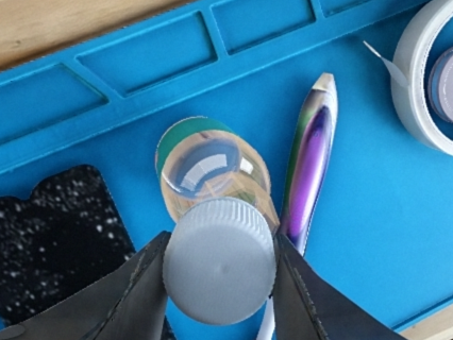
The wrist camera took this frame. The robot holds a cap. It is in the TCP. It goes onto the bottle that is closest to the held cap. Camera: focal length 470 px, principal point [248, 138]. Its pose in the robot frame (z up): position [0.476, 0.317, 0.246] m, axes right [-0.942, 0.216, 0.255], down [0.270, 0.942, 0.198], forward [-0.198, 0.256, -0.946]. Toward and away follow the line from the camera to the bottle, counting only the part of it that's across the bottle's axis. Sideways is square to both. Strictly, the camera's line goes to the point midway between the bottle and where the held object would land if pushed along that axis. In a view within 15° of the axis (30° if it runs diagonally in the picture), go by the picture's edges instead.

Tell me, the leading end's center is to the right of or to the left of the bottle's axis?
Left

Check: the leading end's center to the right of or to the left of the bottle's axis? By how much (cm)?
0.86 cm left

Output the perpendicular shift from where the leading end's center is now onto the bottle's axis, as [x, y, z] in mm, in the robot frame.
[-8.5, -1.5, 0.0]

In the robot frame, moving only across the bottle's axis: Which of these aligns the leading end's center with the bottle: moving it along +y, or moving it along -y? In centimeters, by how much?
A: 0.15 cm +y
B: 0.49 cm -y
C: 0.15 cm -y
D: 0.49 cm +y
C

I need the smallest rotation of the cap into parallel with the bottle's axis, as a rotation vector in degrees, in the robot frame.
[-8, -12, 0]

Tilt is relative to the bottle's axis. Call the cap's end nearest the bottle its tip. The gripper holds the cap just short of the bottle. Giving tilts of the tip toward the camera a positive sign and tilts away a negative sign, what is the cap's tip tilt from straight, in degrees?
-11.1°

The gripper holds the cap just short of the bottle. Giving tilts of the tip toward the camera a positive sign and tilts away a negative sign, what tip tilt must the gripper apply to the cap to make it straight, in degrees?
+11.1°

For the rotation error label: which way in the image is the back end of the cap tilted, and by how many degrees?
Left, 9.9°

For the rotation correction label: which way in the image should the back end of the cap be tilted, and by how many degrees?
Right, 9.9°

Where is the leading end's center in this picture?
[222, 244]

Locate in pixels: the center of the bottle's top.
[242, 225]

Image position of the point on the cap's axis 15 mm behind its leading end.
[220, 262]

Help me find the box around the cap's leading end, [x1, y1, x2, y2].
[172, 195, 271, 292]

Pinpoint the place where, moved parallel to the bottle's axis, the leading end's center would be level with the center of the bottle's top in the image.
[218, 237]
